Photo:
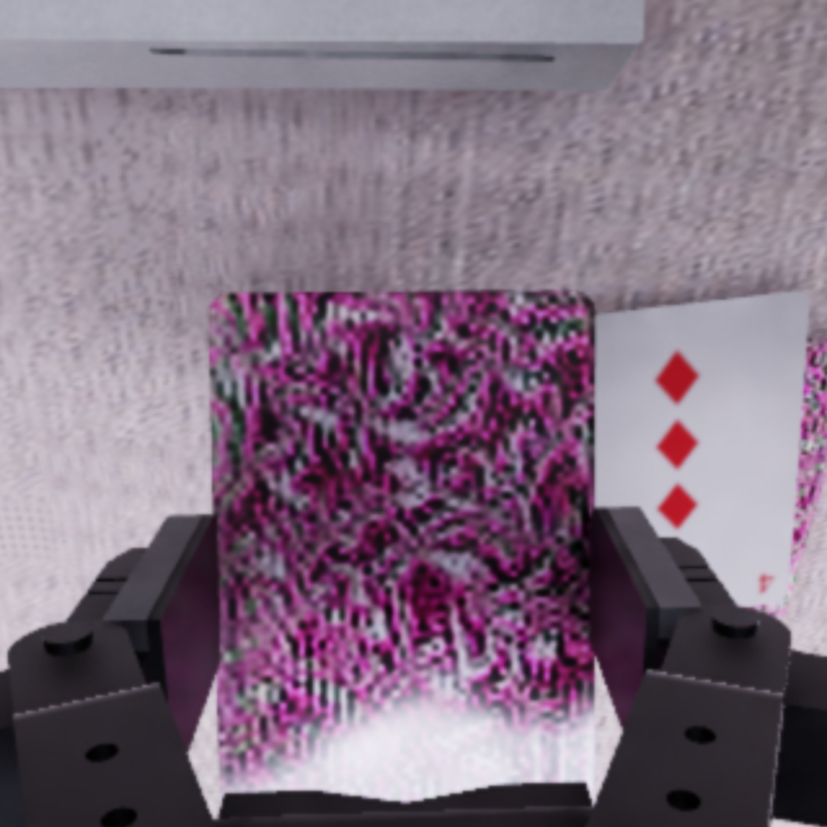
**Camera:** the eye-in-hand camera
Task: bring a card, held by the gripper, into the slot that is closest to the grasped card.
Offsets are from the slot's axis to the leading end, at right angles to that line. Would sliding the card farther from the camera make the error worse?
No
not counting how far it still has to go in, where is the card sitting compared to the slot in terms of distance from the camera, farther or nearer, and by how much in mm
nearer, 3.2 mm
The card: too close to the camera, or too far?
Too close
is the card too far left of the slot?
no
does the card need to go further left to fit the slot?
yes
